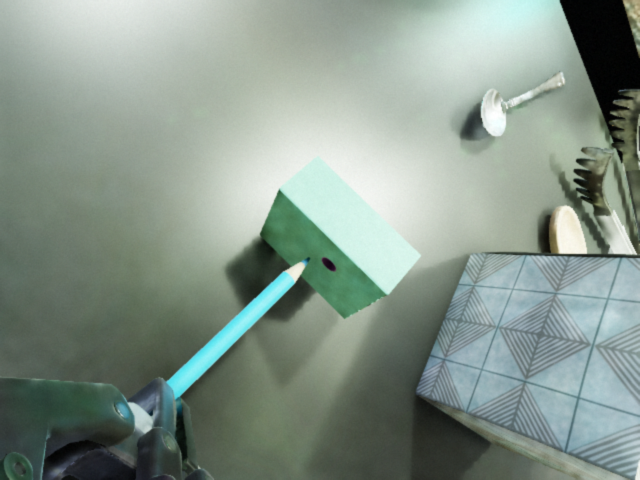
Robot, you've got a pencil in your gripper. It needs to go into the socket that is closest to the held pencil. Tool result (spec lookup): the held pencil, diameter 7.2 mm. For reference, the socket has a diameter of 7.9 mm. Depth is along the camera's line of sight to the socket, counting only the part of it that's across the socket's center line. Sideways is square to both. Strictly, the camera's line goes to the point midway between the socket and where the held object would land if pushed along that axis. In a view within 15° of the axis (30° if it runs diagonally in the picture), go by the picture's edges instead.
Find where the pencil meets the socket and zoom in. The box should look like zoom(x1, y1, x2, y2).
zoom(260, 200, 360, 300)
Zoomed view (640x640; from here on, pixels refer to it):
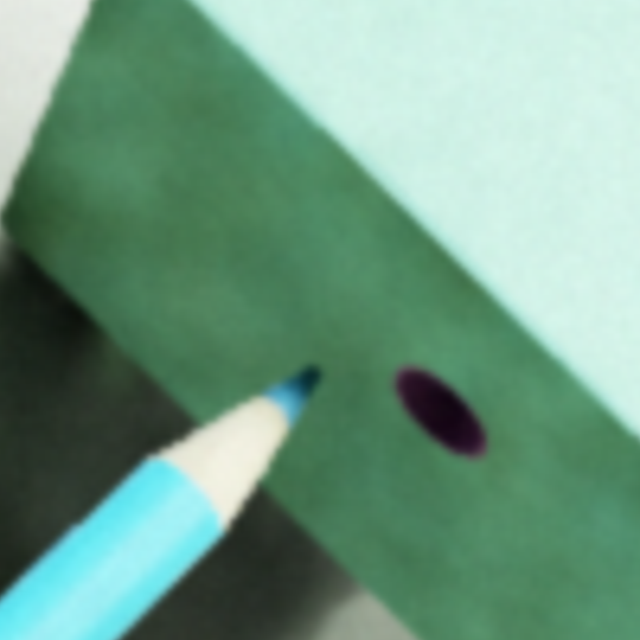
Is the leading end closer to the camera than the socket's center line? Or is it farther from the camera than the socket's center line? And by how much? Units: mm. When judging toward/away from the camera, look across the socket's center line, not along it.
Farther, 1.8 mm
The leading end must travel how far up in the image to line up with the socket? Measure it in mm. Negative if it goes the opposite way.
-8.2
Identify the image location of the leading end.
(319, 369)
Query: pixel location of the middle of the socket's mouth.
(440, 412)
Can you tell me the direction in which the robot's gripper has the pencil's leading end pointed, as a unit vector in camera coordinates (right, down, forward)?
[0.63, -0.60, 0.49]
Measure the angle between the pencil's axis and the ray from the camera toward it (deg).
63 deg
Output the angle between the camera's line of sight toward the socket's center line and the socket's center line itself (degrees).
65 deg
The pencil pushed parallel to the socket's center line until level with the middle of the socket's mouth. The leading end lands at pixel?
(350, 338)
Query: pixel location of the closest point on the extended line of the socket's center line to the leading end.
(409, 444)
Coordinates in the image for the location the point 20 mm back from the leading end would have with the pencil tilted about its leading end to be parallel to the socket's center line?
(126, 558)
